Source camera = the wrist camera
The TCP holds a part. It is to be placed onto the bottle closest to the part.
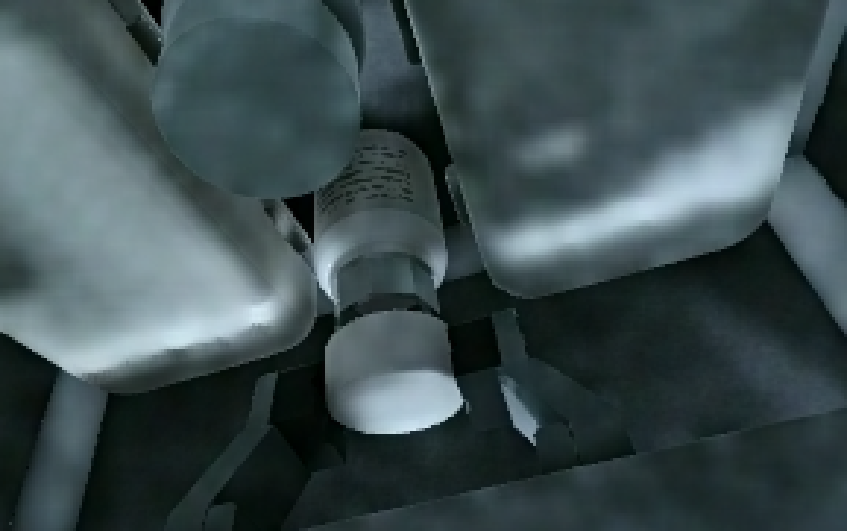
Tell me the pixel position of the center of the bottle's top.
x=387, y=325
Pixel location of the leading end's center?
x=392, y=349
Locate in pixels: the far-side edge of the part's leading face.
x=395, y=381
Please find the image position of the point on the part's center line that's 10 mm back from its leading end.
x=395, y=388
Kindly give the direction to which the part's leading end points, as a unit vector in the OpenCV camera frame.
[-0.12, -0.80, 0.58]
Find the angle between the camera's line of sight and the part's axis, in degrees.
57°
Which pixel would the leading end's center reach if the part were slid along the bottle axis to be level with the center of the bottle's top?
x=390, y=329
